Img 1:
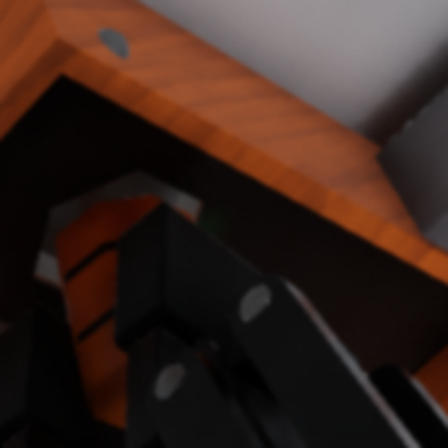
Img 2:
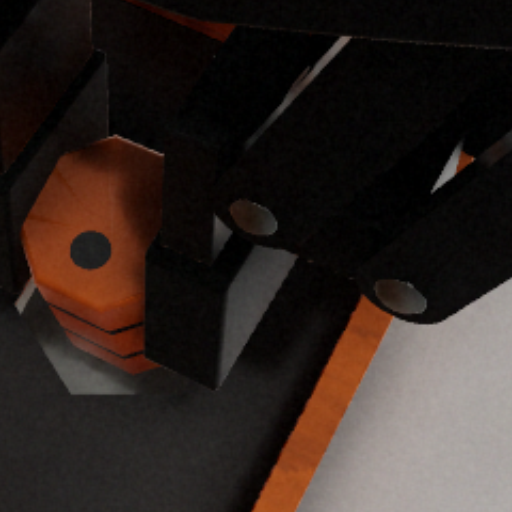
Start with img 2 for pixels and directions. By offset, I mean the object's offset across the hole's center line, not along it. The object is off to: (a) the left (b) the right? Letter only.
b

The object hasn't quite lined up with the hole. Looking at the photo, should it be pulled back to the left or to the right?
It should be pulled back to the left.

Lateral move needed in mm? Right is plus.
-1.8 mm

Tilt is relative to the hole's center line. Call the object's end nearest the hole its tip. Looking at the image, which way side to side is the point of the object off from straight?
Right

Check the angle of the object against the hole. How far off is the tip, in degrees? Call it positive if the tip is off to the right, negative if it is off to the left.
+7°

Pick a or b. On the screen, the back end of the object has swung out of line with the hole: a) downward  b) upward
b

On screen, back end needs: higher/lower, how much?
Lower, 5°
